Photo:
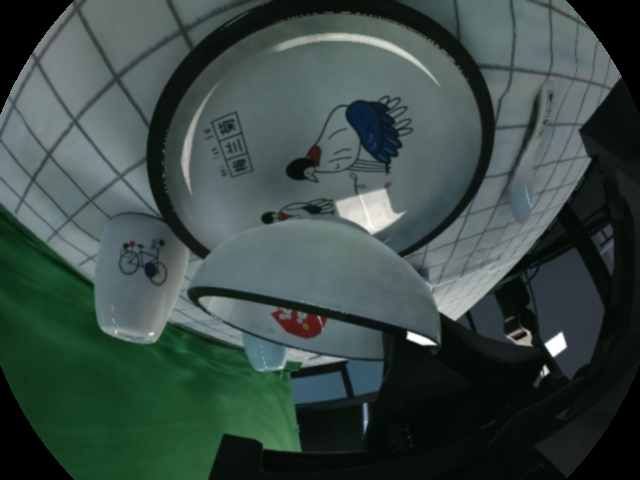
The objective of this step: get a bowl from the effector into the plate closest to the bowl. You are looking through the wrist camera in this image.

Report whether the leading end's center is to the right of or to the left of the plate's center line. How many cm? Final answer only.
0.75 cm left
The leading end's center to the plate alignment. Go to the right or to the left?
Right
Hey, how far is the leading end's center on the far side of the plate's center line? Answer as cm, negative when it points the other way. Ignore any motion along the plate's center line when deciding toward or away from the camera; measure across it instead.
1.63
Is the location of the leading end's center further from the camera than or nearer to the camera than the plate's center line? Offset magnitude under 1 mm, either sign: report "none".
Further
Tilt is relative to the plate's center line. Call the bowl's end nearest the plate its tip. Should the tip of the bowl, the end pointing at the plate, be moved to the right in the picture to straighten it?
No
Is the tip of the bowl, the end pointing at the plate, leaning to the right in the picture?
Yes
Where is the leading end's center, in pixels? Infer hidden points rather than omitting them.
(330, 243)
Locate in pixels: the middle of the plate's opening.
(335, 202)
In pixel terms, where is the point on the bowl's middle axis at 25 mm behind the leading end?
(320, 286)
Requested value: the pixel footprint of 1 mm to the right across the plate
1.9
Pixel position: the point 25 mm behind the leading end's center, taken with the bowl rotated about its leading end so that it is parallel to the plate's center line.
(340, 285)
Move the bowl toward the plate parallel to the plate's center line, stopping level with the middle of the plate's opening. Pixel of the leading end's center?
(326, 224)
